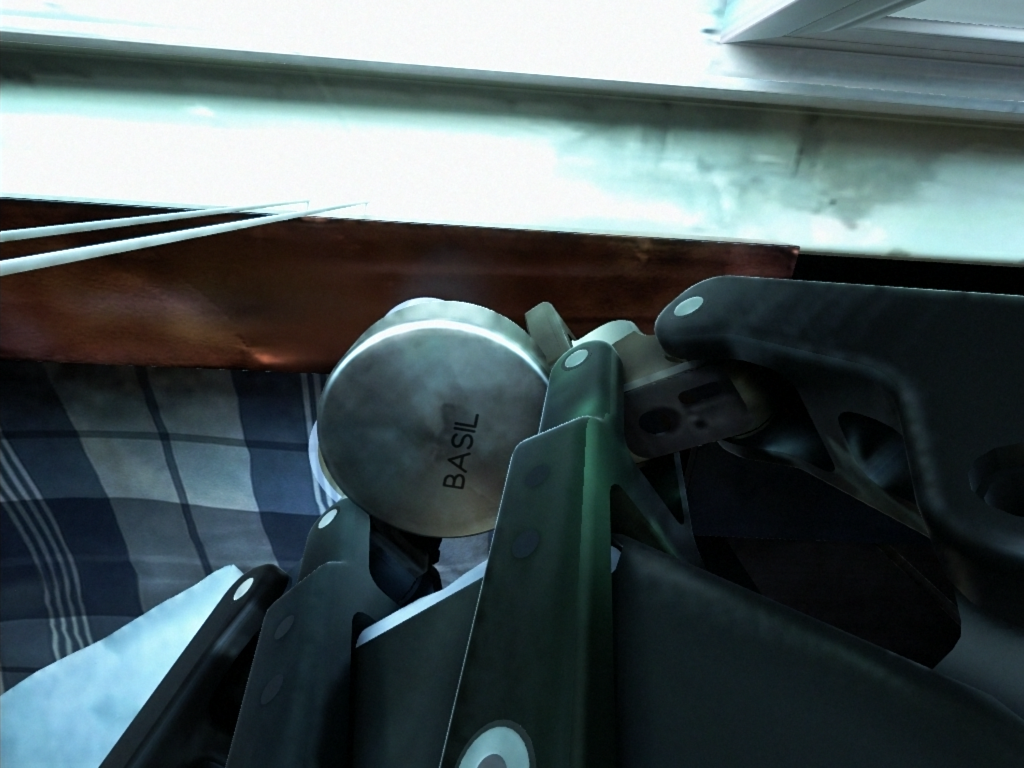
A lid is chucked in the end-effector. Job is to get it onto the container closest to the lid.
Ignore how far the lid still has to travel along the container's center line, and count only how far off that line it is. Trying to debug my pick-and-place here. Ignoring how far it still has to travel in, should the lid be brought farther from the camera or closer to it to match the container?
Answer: Farther

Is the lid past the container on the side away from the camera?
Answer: No

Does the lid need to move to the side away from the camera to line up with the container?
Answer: Yes

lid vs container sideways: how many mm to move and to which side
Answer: 9.7 mm, left

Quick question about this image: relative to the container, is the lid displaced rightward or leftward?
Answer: It's displaced rightward.
